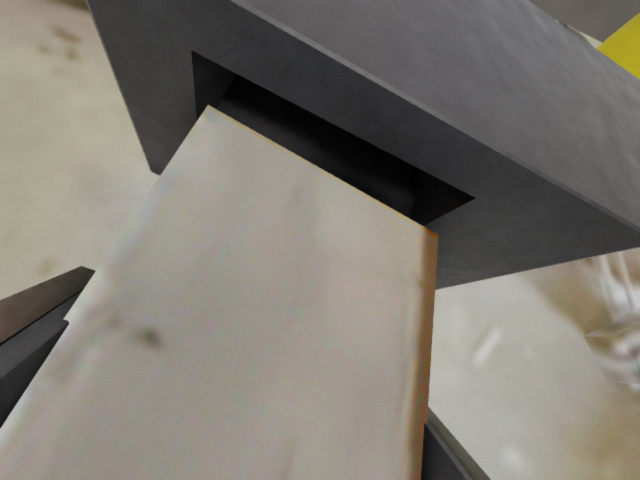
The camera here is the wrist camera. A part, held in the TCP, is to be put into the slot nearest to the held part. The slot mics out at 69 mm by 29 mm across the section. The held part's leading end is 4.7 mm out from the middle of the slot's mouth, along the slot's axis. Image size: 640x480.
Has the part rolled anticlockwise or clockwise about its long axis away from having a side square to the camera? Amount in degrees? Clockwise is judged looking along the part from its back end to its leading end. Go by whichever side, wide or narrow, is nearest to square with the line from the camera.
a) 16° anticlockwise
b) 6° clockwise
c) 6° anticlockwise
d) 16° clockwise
d
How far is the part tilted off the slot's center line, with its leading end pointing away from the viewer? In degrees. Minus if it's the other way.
7
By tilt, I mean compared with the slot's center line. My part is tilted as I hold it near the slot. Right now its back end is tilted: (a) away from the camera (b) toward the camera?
b
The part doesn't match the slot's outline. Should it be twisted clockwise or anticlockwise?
anticlockwise
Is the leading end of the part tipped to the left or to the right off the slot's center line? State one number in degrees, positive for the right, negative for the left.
-2
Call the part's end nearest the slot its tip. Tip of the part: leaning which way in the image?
Left
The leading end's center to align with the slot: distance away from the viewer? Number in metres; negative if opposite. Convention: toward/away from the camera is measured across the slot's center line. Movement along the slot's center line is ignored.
-0.0122
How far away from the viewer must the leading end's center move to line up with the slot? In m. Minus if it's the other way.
-0.0122
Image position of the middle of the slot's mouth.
(325, 165)
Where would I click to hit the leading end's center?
(314, 203)
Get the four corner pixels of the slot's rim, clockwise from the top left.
(191, 50), (475, 198), (405, 235), (198, 138)
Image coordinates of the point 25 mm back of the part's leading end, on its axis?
(289, 280)
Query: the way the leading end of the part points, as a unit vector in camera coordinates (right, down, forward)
[0.24, -0.84, 0.49]
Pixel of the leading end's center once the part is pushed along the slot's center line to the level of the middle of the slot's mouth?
(319, 189)
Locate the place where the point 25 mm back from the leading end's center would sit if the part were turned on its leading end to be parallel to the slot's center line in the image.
(284, 282)
